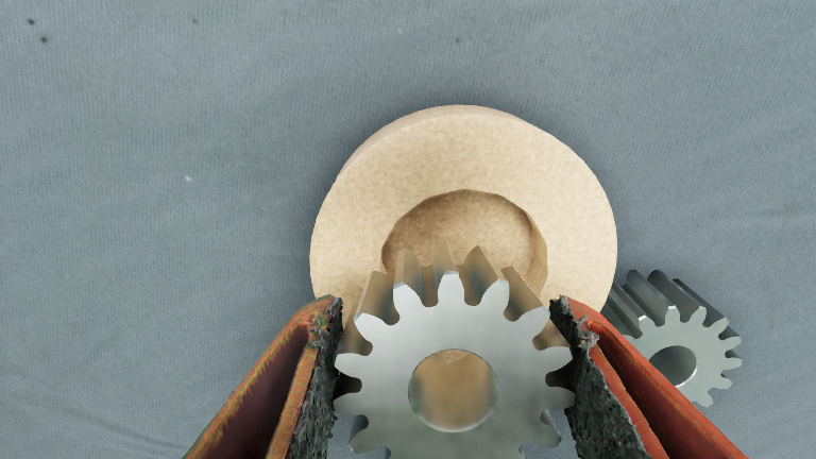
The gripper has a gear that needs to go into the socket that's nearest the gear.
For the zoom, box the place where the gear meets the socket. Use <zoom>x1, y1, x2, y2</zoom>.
<zoom>230, 79, 610, 459</zoom>
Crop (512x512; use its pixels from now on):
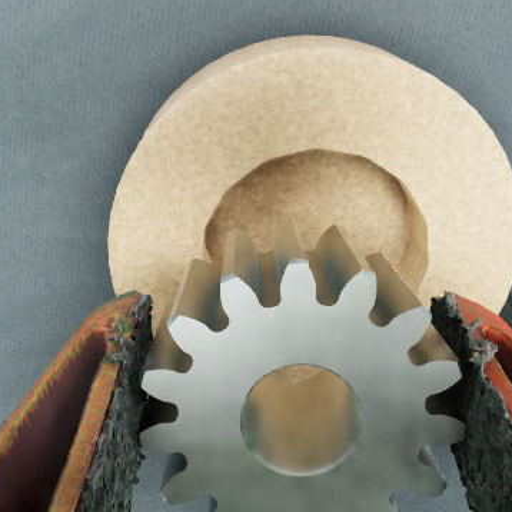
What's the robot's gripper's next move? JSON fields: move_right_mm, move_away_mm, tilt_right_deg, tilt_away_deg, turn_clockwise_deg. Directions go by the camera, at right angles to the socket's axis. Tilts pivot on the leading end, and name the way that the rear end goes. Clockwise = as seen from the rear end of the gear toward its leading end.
{"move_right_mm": 7.8, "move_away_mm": 0.1, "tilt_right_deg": -1, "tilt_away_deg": 10, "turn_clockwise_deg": 0}
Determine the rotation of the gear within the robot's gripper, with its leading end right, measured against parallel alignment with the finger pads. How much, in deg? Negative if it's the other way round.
-0.2
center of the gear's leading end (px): [288, 340]
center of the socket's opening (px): [314, 259]
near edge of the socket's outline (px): [293, 151]
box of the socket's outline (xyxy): [202, 150, 427, 355]
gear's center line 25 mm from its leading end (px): [301, 420]
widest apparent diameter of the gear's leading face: 253 px
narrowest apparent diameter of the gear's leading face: 237 px
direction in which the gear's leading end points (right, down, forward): [0.01, -0.19, 0.98]
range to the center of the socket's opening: 13.0 cm
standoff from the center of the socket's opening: 27.5 mm
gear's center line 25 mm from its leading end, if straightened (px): [304, 448]
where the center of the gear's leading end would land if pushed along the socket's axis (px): [277, 266]
